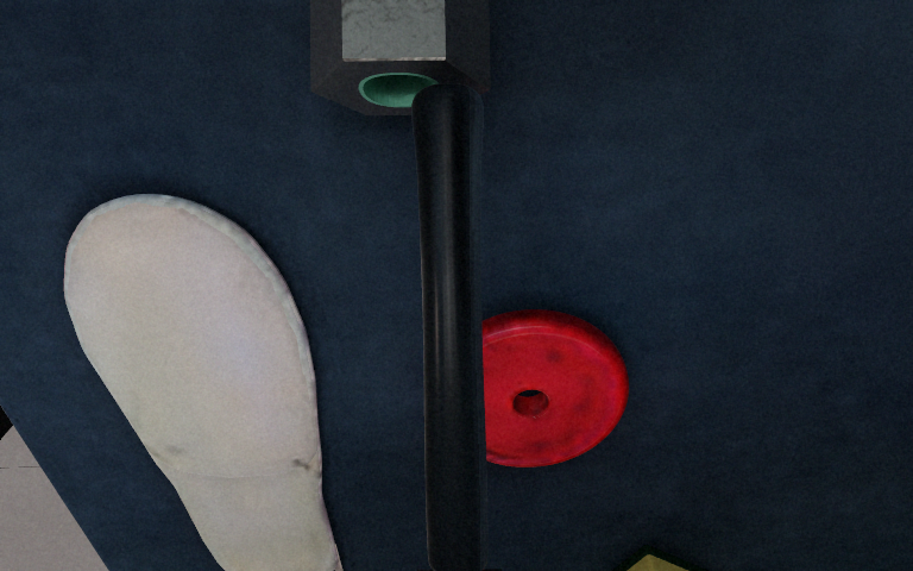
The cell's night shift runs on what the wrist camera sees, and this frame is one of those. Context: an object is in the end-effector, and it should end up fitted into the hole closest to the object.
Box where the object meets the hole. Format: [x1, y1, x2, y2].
[230, 0, 690, 460]
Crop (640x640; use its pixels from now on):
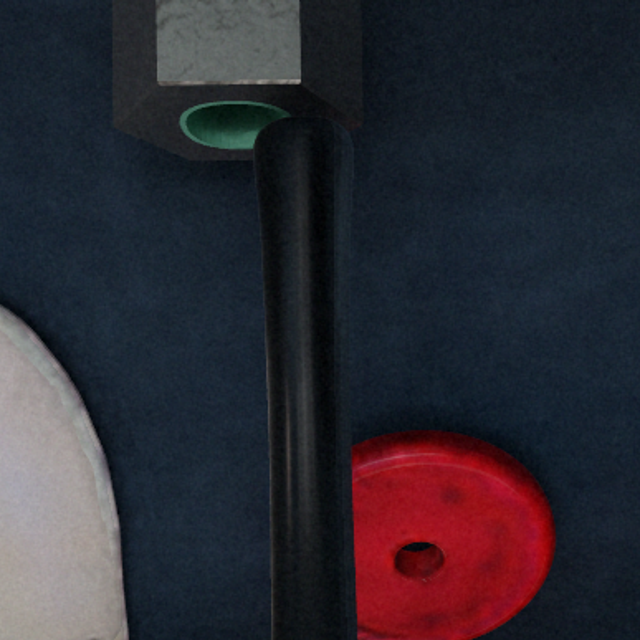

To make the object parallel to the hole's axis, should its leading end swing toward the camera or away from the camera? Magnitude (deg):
Away, 1.6 degrees

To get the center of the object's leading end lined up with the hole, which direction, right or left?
Left

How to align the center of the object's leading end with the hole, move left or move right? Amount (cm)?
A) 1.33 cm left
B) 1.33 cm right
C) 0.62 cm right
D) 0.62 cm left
A

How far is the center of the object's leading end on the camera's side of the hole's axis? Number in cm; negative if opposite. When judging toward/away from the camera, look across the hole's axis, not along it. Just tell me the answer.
1.00

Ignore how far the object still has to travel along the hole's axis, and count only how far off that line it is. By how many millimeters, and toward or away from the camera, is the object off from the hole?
10.0 mm toward the camera.

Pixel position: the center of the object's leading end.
[303, 130]

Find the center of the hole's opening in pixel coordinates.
[238, 127]

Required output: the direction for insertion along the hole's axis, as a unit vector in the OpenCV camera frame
[-0.02, -1.00, 0.03]

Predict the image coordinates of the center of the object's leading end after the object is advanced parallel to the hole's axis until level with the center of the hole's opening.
[302, 109]

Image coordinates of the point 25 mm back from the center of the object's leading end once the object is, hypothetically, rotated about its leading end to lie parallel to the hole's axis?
[305, 254]

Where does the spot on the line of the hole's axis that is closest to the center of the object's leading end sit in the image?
[239, 147]
